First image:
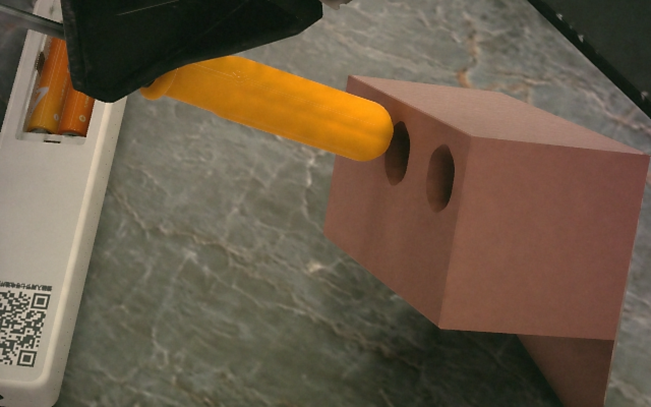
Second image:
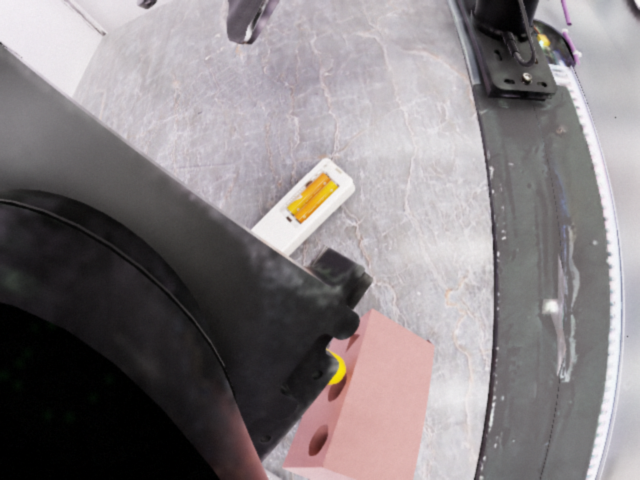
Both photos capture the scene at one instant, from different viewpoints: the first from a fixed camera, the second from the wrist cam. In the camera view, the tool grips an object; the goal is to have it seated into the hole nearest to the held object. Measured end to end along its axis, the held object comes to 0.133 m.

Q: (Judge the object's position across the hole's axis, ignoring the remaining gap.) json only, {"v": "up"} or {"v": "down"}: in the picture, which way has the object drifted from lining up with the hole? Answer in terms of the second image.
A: {"v": "up"}
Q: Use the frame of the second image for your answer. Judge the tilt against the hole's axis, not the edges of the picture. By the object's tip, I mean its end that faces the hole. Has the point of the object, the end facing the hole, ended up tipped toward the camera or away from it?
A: Away from it
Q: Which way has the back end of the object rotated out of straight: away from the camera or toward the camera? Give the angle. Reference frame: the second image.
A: Toward the camera, 13°
